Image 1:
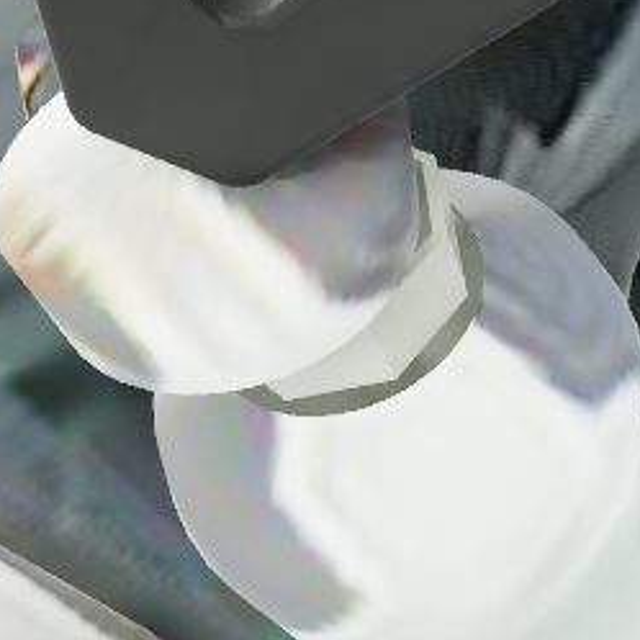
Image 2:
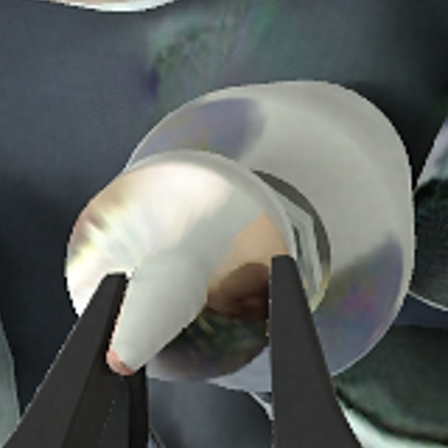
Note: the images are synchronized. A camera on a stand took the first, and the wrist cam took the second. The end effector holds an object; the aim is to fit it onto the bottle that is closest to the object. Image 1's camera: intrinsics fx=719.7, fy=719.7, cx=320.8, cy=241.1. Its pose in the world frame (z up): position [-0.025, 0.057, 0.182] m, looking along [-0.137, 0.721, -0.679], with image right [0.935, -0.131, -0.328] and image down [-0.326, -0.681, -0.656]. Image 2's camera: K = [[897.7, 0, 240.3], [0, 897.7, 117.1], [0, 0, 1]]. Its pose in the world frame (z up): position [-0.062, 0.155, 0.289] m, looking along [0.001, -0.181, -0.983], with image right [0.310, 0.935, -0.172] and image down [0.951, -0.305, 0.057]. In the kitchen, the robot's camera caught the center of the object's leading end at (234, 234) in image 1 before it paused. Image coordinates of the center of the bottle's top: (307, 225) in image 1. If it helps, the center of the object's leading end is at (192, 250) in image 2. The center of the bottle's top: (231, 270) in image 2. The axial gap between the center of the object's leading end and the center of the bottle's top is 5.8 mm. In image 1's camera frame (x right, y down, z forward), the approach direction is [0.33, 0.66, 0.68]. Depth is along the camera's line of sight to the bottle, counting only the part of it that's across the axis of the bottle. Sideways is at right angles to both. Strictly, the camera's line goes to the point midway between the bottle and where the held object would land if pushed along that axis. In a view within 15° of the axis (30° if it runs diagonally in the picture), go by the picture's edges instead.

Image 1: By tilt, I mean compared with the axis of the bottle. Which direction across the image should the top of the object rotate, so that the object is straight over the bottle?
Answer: Left

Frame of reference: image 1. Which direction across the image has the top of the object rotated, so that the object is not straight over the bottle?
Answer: Right

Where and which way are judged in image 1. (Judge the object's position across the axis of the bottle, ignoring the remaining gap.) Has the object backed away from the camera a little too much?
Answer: No

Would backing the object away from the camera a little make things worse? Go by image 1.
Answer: No

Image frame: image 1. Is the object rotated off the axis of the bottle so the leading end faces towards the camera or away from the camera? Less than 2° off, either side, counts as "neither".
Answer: Away

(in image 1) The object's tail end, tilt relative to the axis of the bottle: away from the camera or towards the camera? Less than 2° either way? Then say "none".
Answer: Towards
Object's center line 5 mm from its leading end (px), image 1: (220, 199)
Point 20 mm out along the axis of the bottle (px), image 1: (232, 75)
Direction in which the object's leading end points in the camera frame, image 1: [0.18, 0.66, 0.73]
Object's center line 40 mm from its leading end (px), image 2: (125, 356)
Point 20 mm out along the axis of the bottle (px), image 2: (209, 298)
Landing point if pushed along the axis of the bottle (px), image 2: (199, 243)
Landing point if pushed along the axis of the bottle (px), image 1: (257, 271)
